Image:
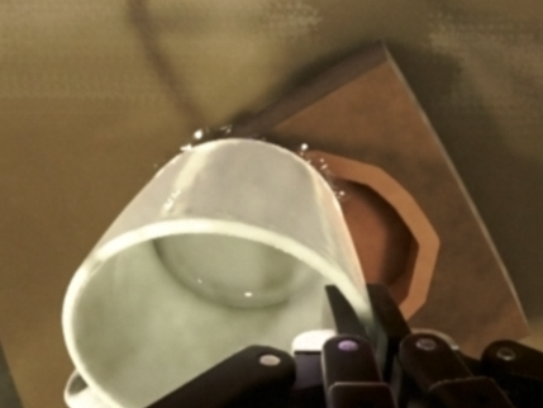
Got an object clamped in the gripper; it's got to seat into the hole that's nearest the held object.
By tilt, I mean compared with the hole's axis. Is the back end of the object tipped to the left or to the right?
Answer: right

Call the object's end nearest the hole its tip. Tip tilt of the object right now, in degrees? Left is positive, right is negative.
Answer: +4°

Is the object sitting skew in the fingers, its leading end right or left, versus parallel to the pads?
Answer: Right

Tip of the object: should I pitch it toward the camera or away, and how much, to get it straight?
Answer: Away, 2°

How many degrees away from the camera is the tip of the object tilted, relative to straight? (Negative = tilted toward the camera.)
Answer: -2°

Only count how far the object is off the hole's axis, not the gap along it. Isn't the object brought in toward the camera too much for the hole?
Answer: Yes

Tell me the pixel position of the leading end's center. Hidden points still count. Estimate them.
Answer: (243, 224)

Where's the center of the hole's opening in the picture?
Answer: (316, 265)

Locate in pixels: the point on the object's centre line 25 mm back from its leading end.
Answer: (236, 263)

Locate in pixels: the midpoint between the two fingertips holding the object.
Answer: (351, 317)

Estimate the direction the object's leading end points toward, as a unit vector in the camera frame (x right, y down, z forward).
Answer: [0.07, -0.56, 0.83]

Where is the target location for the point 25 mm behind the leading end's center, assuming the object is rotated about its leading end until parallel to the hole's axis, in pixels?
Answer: (231, 261)

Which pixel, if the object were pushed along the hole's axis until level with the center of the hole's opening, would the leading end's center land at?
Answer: (246, 216)
